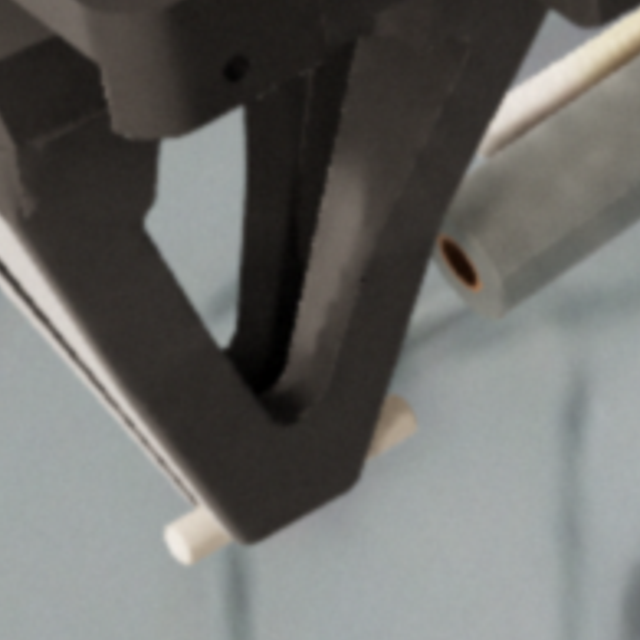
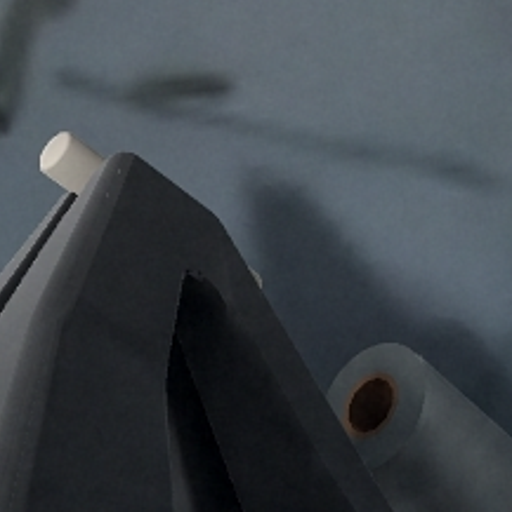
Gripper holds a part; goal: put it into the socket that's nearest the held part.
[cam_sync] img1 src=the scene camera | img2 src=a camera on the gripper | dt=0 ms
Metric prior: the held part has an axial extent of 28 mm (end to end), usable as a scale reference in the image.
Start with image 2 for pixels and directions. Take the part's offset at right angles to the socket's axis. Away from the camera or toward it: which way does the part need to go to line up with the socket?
toward

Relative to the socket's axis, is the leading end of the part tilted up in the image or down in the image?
Up

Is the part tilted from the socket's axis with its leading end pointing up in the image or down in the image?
Up

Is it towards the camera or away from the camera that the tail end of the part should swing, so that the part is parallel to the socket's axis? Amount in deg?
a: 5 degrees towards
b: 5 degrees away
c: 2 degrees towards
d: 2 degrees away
b

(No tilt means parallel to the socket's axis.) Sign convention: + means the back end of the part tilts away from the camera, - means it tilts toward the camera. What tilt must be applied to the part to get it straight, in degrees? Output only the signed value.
+5
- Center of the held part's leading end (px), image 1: (406, 411)
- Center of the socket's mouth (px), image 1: (459, 263)
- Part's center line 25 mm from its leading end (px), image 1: (201, 532)
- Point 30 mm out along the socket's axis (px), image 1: (220, 428)
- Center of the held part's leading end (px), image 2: (249, 295)
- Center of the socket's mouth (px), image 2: (370, 404)
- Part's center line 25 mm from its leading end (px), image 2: (75, 165)
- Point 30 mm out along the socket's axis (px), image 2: (159, 225)
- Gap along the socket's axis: 12.6 mm
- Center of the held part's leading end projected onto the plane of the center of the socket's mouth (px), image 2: (326, 361)
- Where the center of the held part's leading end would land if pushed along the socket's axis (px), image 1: (504, 342)
